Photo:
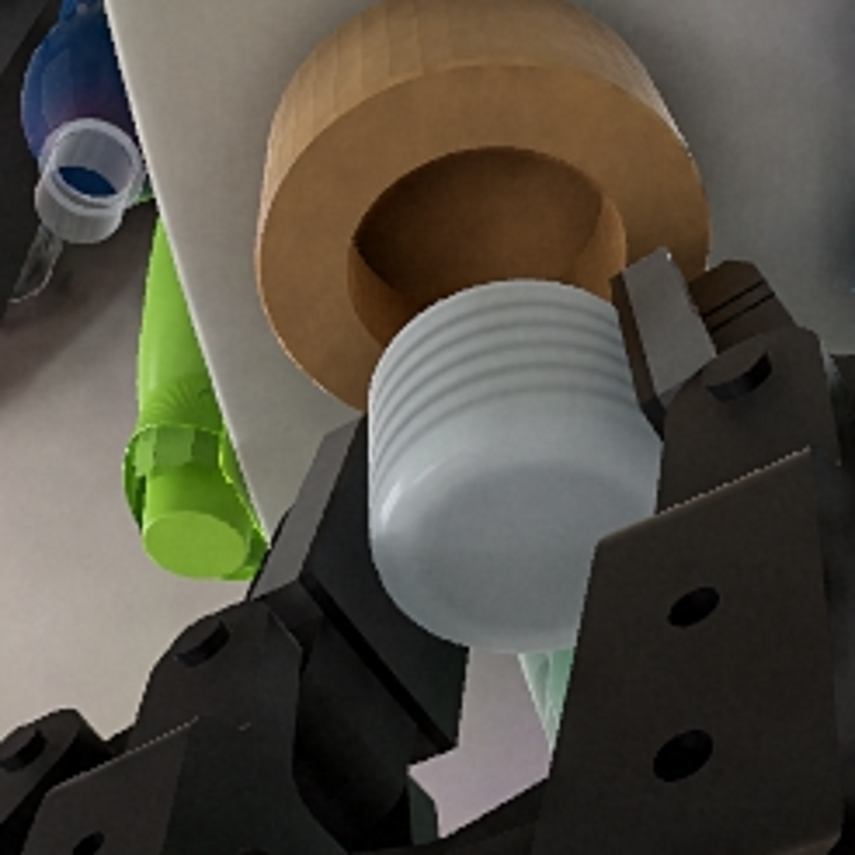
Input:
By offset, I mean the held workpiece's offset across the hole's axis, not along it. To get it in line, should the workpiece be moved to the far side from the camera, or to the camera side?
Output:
To the camera side, 7 mm.
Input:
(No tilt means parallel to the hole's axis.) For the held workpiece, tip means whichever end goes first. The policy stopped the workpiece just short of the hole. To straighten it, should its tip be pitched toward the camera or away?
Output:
Its tip should be pitched toward the camera.
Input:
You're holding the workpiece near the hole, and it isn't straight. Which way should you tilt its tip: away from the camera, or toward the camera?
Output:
toward
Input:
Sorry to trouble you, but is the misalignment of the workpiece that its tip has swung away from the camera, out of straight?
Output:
Yes
